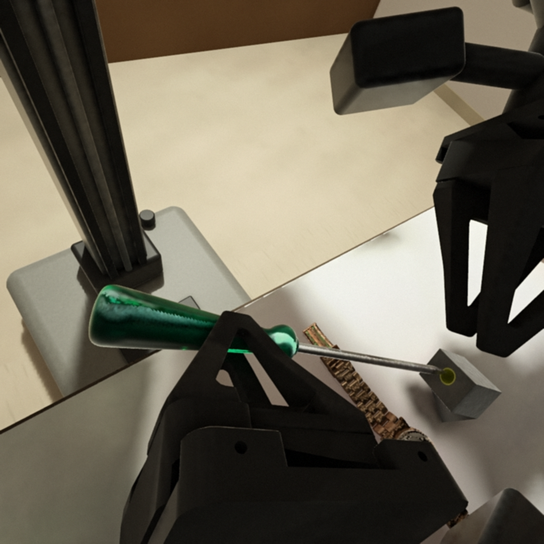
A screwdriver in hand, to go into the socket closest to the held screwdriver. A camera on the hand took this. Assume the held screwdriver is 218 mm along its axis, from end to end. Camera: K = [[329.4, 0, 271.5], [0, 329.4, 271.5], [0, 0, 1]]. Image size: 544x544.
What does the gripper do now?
Tilt the screwdriver's tail end 6° up in the image, pivoting on its leading end. Move the screwdriver 2.3 mm down in the image. Then push it straight in.
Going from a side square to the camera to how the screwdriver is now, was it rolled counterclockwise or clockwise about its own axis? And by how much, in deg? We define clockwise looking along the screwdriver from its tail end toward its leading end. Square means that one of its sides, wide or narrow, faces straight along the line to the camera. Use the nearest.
Unclear from this view: somewhere between 41° clockwise and 9° clockwise. A closer look or another angle would help.
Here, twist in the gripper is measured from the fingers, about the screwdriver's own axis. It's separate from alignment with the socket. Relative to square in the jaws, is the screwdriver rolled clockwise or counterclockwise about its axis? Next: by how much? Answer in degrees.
Can't tell exactly from this view: probably between 8° clockwise and 23° counterclockwise. A closer look or another angle would help.
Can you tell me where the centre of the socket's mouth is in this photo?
(447, 376)
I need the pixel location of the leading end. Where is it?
(446, 372)
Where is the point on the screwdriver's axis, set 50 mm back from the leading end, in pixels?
(390, 363)
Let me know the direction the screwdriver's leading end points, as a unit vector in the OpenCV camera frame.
[0.89, 0.23, 0.39]
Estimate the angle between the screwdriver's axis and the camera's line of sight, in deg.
37°
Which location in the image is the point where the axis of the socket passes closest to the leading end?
(445, 375)
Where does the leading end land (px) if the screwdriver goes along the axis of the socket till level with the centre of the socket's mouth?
(447, 372)
